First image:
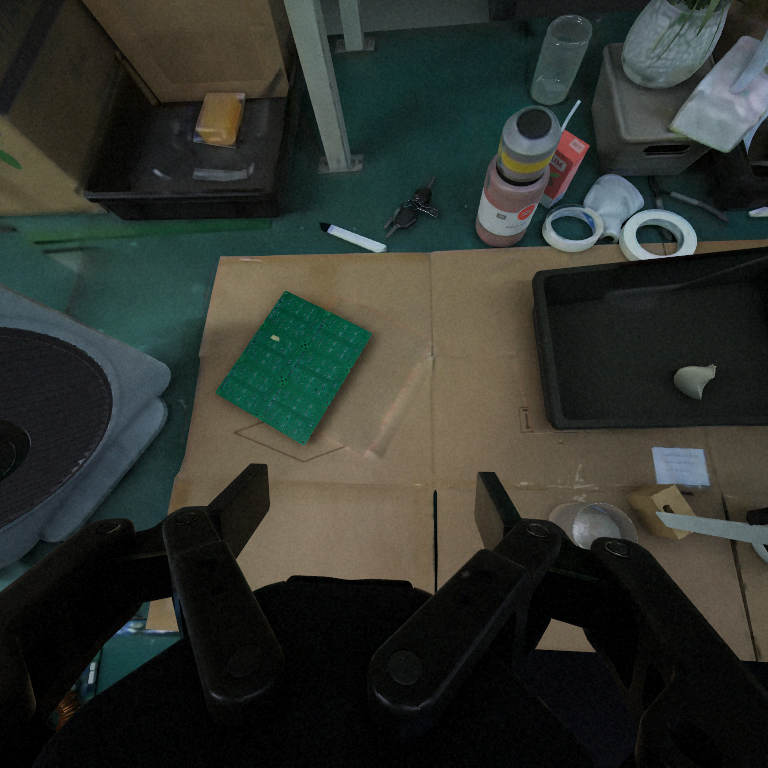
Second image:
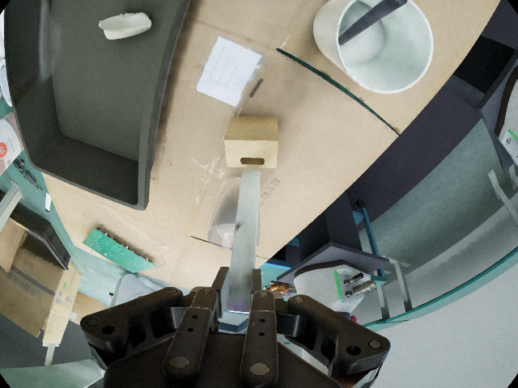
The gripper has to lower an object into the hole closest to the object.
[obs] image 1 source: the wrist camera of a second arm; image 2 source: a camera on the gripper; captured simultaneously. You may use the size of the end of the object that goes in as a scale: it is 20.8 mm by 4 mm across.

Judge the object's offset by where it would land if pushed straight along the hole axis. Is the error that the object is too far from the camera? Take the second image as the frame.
Yes
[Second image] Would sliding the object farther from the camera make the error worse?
Yes
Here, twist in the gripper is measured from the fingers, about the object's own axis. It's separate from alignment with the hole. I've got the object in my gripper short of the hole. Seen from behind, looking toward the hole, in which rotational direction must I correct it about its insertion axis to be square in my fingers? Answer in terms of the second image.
Clockwise
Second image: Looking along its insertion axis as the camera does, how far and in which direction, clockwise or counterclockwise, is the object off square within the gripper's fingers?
It's 7° counterclockwise off square in the fingers.
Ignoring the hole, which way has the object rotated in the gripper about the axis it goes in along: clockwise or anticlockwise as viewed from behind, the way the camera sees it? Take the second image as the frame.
anticlockwise
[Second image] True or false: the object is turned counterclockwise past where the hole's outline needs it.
True
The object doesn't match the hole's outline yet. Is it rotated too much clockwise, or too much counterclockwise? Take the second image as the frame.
It's rotated too much counterclockwise.
